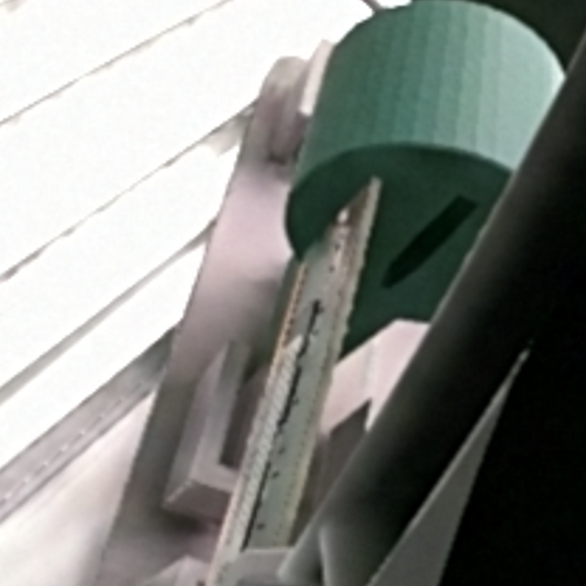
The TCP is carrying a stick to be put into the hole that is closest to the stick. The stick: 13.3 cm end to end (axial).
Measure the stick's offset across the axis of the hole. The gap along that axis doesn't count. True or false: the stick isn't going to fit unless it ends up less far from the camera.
False

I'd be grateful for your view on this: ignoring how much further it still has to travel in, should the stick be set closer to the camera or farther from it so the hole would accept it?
farther

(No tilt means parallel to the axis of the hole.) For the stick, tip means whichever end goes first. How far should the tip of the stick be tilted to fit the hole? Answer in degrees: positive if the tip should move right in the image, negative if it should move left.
-2.0°

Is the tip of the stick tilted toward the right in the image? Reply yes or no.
yes

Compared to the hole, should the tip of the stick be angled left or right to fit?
Left.

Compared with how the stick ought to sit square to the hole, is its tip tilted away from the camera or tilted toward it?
Toward it

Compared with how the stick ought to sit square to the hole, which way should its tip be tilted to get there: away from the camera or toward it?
Away from the camera

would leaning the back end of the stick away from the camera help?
no

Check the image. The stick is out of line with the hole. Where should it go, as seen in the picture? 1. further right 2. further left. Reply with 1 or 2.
1

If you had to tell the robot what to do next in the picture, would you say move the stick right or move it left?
I'd say move it right.
